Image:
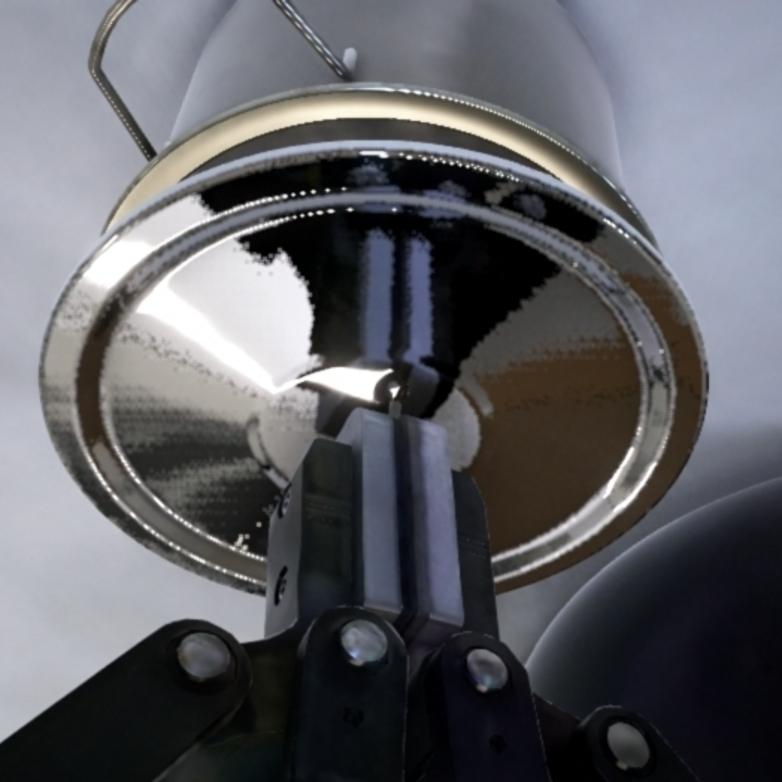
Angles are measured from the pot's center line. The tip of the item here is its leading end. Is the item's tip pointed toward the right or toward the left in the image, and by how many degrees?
Toward the left, 4°

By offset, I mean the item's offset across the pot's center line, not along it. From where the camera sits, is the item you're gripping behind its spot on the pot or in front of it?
In front

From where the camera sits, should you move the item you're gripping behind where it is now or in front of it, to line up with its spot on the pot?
Behind

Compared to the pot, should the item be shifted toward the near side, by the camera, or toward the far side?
Toward the far side, 5 mm.

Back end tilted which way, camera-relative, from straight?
Away from the camera.

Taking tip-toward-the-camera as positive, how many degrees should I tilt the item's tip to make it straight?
-3 degrees
